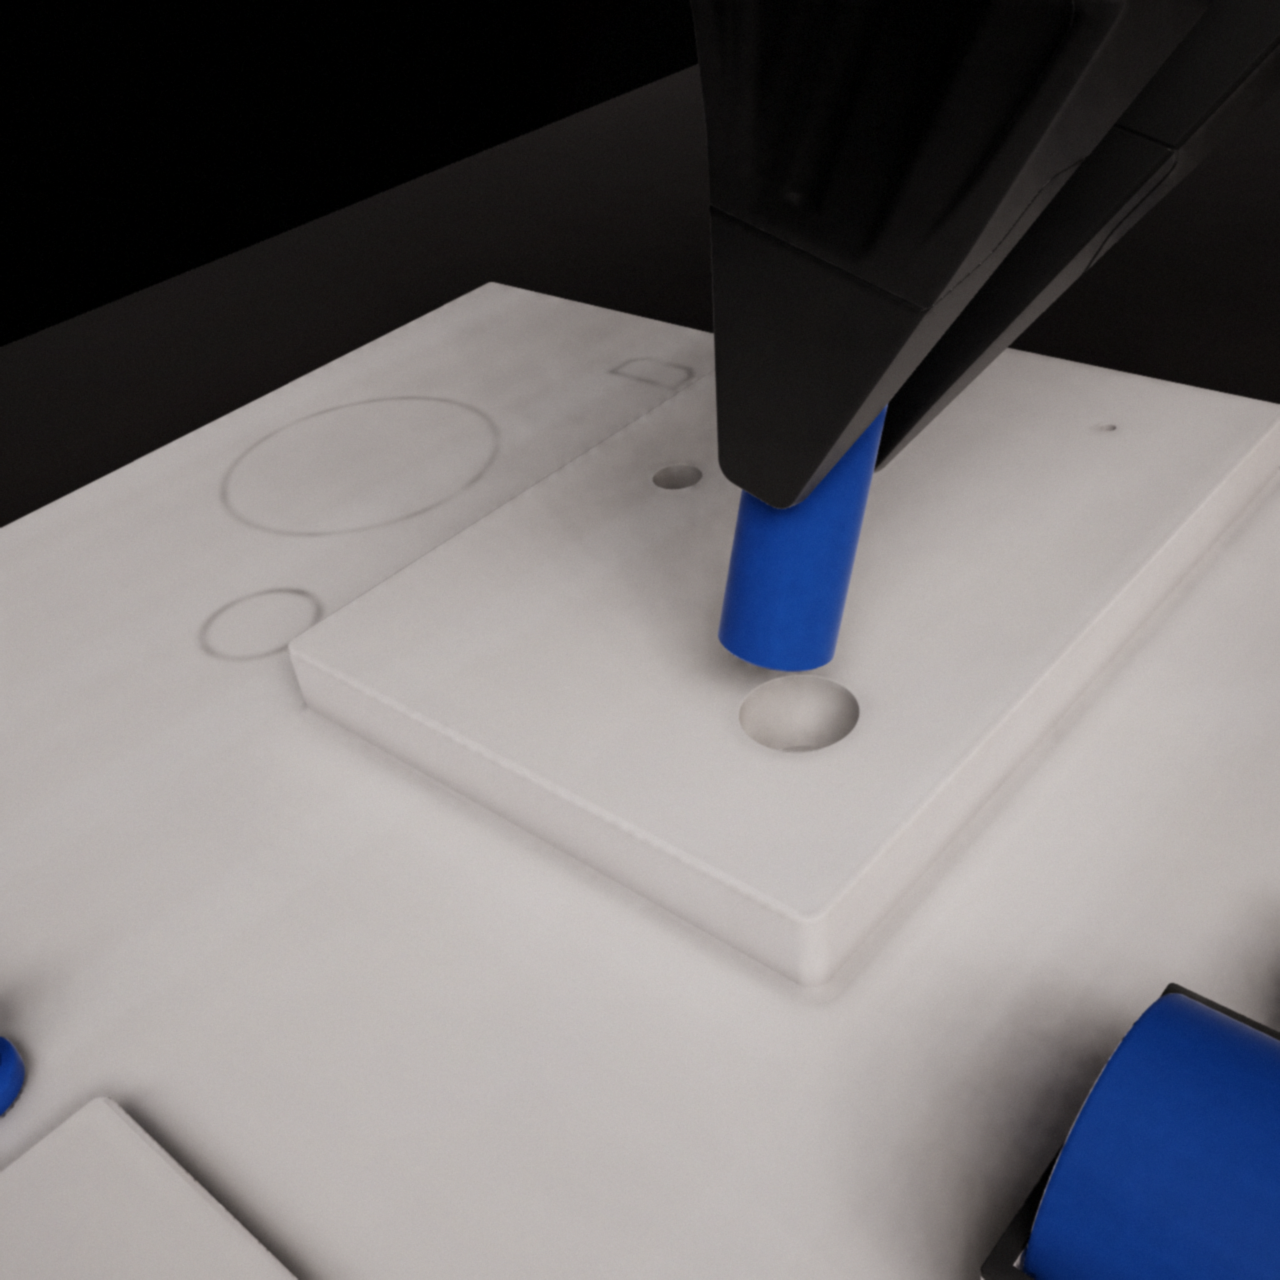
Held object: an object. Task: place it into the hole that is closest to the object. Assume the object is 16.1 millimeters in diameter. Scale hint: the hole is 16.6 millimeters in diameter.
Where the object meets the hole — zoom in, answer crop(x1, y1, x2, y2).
crop(570, 460, 960, 850)
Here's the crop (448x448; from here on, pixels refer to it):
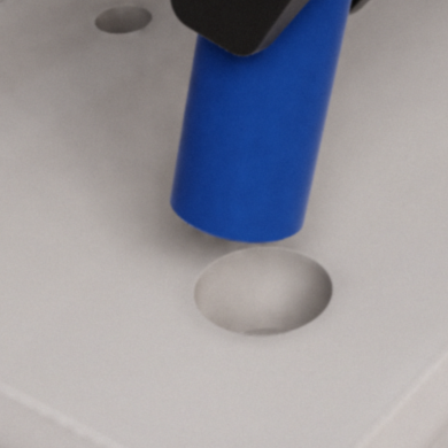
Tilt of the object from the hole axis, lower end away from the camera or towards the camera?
towards
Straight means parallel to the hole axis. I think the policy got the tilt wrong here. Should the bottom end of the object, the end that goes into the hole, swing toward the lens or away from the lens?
away
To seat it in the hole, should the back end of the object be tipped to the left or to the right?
left
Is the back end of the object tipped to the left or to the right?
right
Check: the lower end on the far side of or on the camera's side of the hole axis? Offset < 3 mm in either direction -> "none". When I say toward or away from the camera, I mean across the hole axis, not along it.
none
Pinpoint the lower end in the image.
[236, 212]
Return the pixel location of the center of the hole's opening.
[262, 288]
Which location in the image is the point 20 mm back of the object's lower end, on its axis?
[266, 56]
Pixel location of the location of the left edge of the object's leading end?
[169, 203]
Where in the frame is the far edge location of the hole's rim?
[259, 246]
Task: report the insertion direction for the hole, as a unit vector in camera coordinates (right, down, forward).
[0.12, 0.80, 0.58]
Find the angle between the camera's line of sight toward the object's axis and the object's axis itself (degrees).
64°
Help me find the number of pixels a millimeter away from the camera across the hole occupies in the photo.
5.2
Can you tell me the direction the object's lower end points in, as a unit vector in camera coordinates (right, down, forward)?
[-0.12, 0.89, 0.45]
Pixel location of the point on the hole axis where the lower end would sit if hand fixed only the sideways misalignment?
[257, 210]
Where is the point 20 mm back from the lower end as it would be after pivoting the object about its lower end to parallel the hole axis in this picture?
[225, 68]
